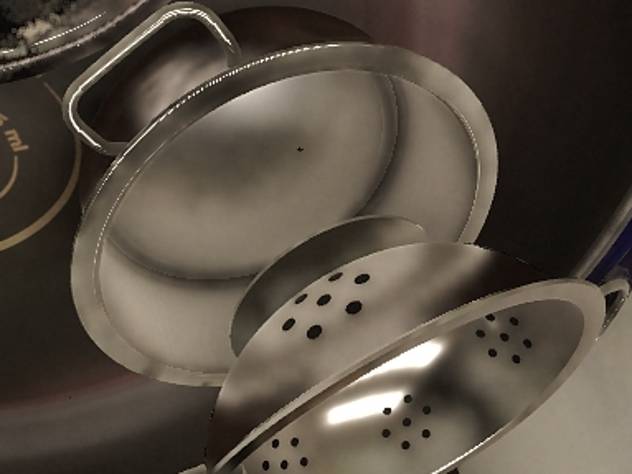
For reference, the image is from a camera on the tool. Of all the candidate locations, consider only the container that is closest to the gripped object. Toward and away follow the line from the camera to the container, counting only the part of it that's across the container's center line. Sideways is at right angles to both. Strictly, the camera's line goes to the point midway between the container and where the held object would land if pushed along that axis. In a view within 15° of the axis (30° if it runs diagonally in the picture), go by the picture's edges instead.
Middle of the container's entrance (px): [307, 260]
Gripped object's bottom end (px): [336, 303]
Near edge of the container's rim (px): [215, 108]
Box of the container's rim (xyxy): [95, 72, 480, 377]
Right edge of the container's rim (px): [481, 167]
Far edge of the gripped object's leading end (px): [358, 348]
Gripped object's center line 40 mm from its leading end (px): [412, 445]
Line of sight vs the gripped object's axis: 59 degrees
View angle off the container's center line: 54 degrees
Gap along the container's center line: 1.1 mm
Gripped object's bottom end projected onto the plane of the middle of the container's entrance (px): [334, 299]

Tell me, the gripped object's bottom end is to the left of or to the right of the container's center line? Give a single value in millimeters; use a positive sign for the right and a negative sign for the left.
1.3

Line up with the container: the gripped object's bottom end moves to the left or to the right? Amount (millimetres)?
Left, 1.3 mm

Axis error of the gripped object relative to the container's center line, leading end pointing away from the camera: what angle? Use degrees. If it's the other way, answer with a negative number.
0

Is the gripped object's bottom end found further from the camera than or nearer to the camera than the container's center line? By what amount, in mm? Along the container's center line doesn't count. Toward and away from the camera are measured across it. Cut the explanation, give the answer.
Further, 19.8 mm

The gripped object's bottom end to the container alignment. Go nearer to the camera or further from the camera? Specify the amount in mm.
Nearer, 19.8 mm

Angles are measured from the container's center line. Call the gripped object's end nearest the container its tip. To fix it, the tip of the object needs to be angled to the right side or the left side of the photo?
It needs to be angled to the right side.
